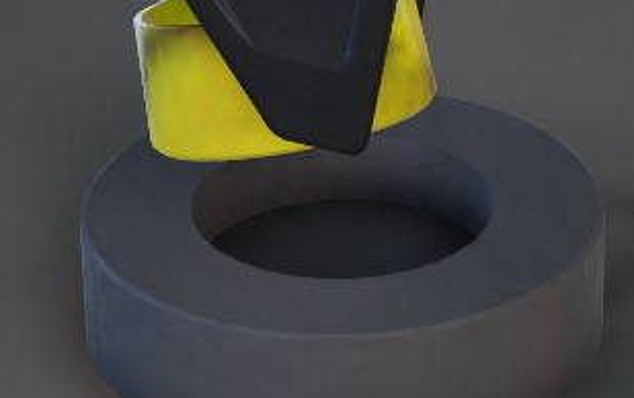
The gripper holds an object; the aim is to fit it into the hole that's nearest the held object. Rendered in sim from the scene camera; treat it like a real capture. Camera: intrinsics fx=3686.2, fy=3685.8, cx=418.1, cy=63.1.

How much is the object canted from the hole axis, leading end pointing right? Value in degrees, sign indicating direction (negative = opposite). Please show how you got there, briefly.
Leading end at (295, 122)
10 mm back along its center line: (281, 49)
If it were straight, that would be at (293, 55)
The difference has a component of 12.2 px left
At about 7.56 px/mm, that's 12.2 / 7.56 = 1.6 mm
Its top leans asin(1.6 / 10) = 9° that way, so its leading end points right
=> 9

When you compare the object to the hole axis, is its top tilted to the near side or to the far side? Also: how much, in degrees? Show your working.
If it were straight, the object would be seen about 63° from end-on
It's seen about 78° from end-on
Its top leans 78 - 63 = 15° to the far side, so its leading end points to the near side
=> 15 degrees to the far side

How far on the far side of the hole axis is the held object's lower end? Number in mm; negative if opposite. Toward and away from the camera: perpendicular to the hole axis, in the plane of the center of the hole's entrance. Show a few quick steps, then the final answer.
Leading end at (295, 122), hole at (342, 203)
Gap along the axis ≈ 17.6 mm
Pushed straight in, it lands at (298, 237)
Its miss has a component of 33.3 px to the near side
Scale that way ≈ 3.53 px/mm
Offset = 33.3 / 3.53 = 9.4 mm
=> -9.4

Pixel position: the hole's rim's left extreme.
(190, 207)

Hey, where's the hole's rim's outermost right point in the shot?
(494, 199)

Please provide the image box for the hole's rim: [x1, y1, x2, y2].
[191, 133, 493, 278]

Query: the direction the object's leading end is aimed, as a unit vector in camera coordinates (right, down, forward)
[0.18, 0.96, 0.19]

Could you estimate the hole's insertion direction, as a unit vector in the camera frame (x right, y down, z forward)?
[0.01, 0.90, 0.44]

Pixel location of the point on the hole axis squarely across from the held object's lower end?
(340, 89)

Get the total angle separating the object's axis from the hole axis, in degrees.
18
